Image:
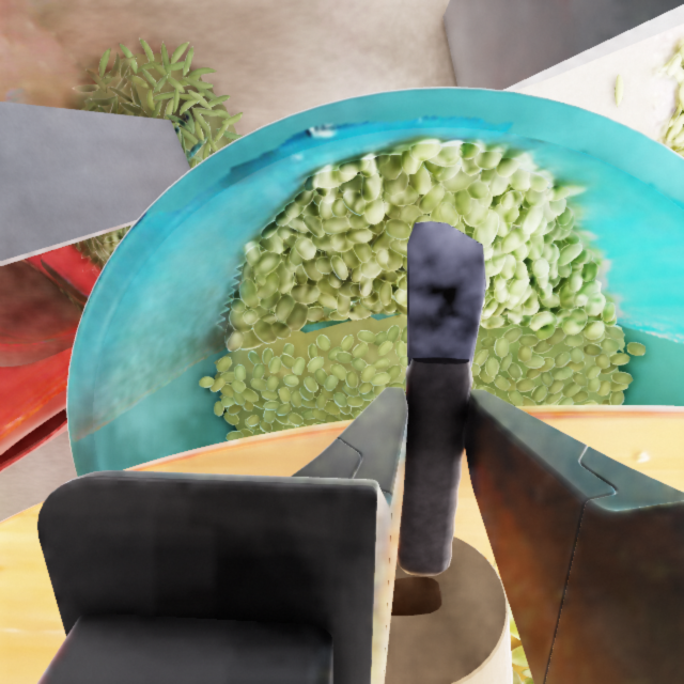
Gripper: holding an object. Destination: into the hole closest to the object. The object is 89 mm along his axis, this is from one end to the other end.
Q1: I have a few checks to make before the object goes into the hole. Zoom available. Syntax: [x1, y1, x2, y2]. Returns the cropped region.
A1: [300, 380, 580, 660]
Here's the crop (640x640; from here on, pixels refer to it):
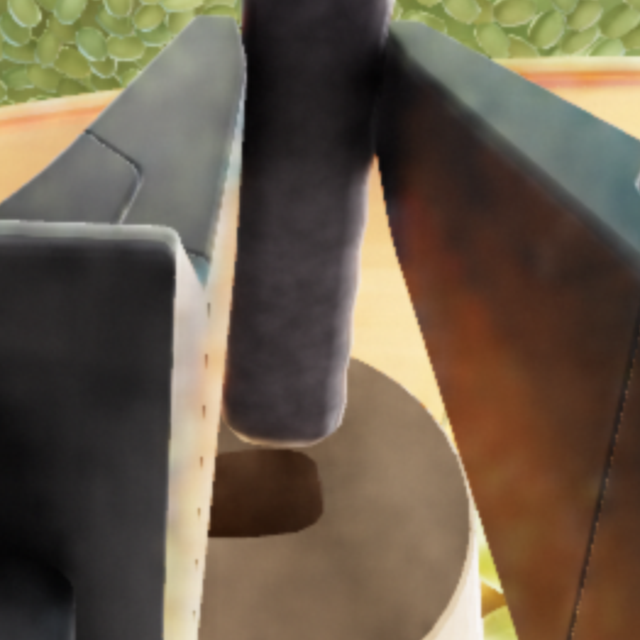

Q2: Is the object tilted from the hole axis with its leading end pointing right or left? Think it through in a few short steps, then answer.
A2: Leading end at (276, 430)
50 mm back along its center line: (313, 50)
If it were straight, that would be at (219, 49)
The difference has a component of 91.2 px right
At about 10.36 px/mm, that's 91.2 / 10.36 = 8.8 mm
Its rear end leans asin(8.8 / 50) = 10° that way, so its leading end points left
Answer: left

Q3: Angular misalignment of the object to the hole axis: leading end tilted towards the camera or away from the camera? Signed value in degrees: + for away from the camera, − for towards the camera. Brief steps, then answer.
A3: If it were straight, the object would be seen about 43° from end-on
It's seen about 42° from end-on
Its rear end leans 43 - 42 = 1° towards the camera, so its leading end points away from the camera
Answer: 1

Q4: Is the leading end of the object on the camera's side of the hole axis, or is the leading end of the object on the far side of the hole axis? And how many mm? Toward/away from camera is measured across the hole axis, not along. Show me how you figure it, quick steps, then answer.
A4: Leading end at (276, 430), hole at (250, 491)
Gap along the axis ≈ 7.3 mm
Pushed straight in, it lands at (283, 477)
Its miss has a component of 10.2 px away from the camera
Scale that way ≈ 7.41 px/mm
Offset = 10.2 / 7.41 = 1.4 mm
Answer: far side, 1.4 mm
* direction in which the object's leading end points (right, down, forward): [-0.01, 0.92, 0.39]
